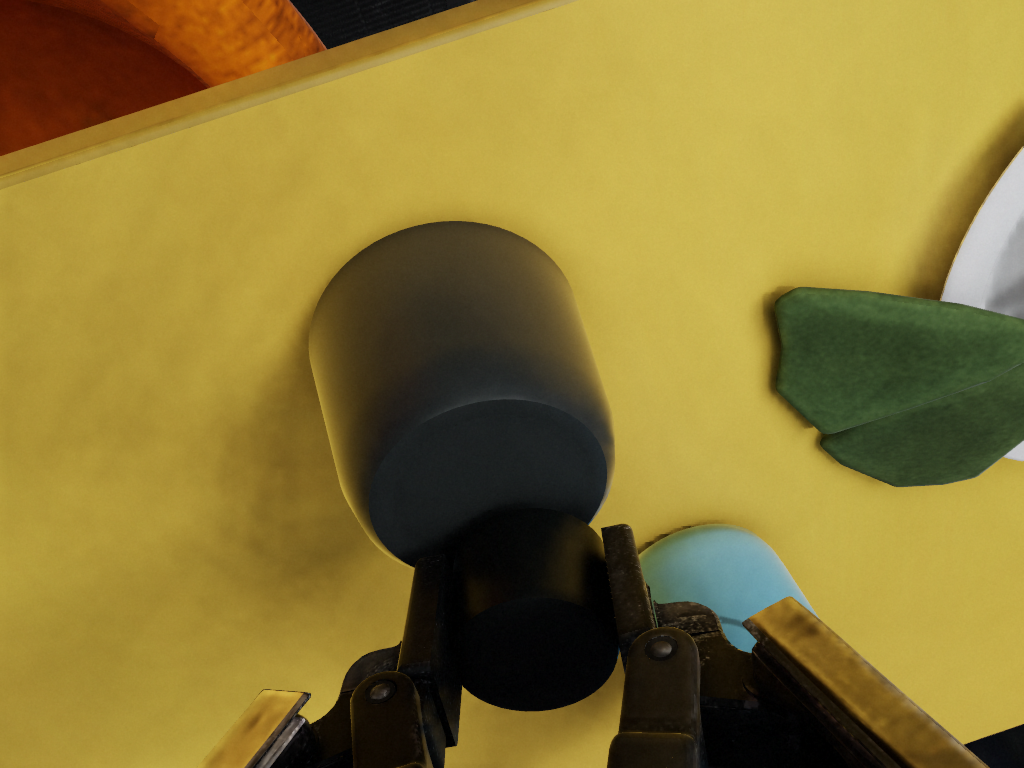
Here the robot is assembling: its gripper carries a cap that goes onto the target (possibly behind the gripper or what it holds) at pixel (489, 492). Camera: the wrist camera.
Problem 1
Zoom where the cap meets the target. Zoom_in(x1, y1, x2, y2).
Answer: zoom_in(200, 188, 780, 768)
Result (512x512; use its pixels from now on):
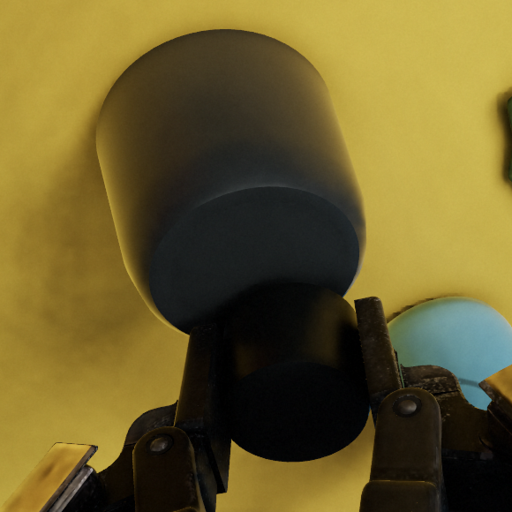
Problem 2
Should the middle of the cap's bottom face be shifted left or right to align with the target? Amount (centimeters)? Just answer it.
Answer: 0.46 cm left
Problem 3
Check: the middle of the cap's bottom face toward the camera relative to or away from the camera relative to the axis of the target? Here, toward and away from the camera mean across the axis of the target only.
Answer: Away
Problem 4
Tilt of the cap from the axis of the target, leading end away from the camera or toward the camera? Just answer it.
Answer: Away
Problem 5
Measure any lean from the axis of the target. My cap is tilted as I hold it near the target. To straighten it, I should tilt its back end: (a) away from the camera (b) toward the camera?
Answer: a
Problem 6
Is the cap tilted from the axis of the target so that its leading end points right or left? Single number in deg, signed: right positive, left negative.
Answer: +9
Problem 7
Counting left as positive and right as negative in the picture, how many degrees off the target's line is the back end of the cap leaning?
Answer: 9°
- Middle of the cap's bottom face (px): (292, 335)
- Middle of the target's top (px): (255, 268)
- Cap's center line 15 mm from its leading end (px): (294, 377)
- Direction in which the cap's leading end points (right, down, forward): [-0.02, -0.51, 0.86]
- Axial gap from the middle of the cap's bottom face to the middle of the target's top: 0.63 cm
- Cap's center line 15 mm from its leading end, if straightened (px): (304, 378)
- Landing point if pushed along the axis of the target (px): (287, 318)
